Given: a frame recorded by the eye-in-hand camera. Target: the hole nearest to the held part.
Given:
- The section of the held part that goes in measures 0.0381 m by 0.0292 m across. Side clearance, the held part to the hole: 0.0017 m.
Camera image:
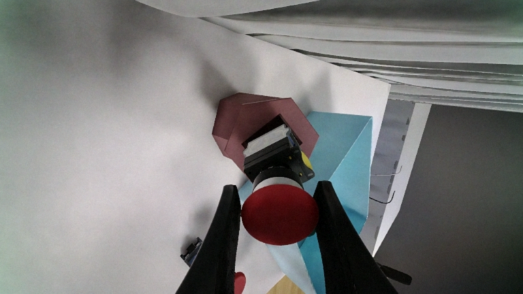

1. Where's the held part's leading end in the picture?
[274, 147]

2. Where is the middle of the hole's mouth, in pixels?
[272, 143]

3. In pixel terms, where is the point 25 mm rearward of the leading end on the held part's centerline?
[275, 164]

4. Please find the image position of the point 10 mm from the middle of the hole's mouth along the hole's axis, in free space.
[273, 146]

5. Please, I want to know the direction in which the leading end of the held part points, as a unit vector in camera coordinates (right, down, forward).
[0.02, -0.47, 0.88]

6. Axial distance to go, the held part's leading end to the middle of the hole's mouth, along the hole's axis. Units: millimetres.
Can't tell exactly from nearly end-on: probably 2 to 22 mm. A look from the side would help.

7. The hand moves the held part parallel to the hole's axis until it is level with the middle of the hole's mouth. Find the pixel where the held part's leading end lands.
[272, 143]

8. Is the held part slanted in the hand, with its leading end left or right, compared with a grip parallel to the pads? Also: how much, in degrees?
1° left

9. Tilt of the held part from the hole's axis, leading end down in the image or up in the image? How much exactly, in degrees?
16° up

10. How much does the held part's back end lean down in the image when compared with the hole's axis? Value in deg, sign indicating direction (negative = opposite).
16

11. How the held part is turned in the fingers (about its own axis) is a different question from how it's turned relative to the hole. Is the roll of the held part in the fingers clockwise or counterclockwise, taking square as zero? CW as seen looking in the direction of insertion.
counterclockwise

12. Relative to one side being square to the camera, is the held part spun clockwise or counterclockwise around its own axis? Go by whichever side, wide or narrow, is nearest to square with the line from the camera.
counterclockwise

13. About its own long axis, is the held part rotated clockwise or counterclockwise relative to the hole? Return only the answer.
clockwise

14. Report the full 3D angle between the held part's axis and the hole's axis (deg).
16
